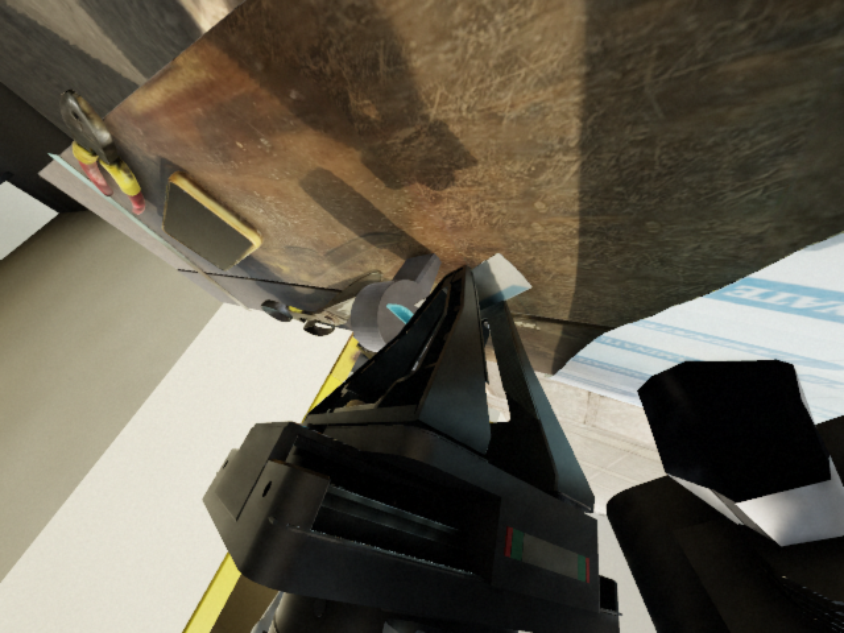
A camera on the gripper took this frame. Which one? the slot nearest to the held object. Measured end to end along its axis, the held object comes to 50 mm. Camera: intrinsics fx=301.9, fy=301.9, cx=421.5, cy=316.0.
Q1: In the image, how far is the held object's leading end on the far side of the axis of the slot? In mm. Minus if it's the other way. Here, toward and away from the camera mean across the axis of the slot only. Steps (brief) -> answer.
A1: Leading end at (431, 316), slot at (407, 317)
Gap along the axis ≈ 27.6 mm
Pushed straight in, it lands at (396, 316)
Its miss has a component of 11.8 px to the near side
Scale that way ≈ 1.3 px/mm
Offset = 11.8 / 1.3 = 9.1 mm
Answer: -9.1
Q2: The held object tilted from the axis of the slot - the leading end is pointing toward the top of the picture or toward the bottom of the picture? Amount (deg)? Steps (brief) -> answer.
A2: Leading end at (431, 316)
50 mm back along its center line: (515, 269)
If it were straight, that would be at (524, 315)
The difference has a component of 46.6 px toward the top of the picture
At about 2.55 px/mm, that's 46.6 / 2.55 = 18.3 mm
Its back end leans asin(18.3 / 50) = 21° that way, so its leading end points toward the bottom of the picture
Answer: 21° down
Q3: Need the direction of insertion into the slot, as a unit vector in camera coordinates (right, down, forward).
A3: [-0.70, 0.00, 0.71]
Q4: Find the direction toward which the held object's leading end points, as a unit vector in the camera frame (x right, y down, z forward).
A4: [-0.65, 0.37, 0.66]
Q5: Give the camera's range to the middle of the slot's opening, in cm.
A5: 17.9 cm
